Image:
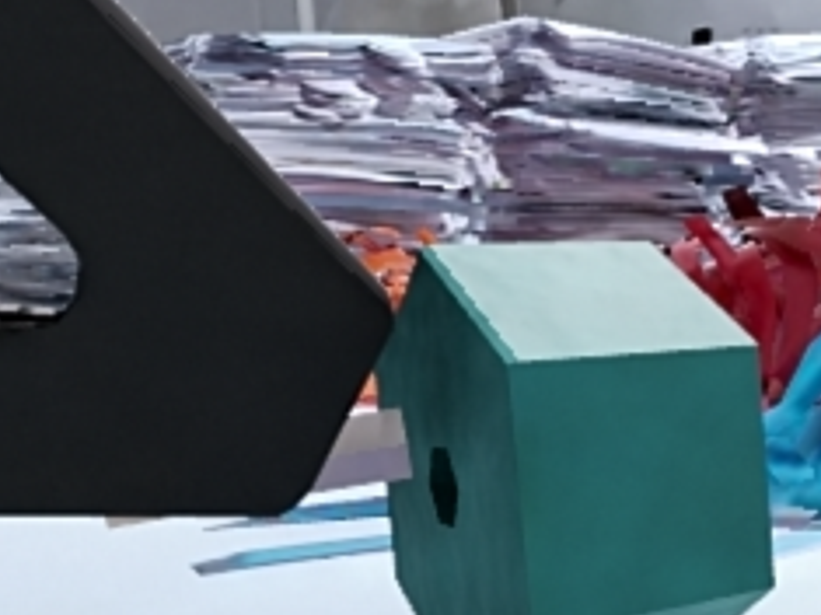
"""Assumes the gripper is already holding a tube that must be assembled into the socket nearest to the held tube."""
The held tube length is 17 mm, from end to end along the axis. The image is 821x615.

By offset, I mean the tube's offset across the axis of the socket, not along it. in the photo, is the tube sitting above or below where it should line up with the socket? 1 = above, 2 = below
1
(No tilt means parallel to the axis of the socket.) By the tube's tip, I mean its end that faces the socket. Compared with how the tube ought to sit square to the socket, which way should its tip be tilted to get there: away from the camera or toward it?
Away from the camera
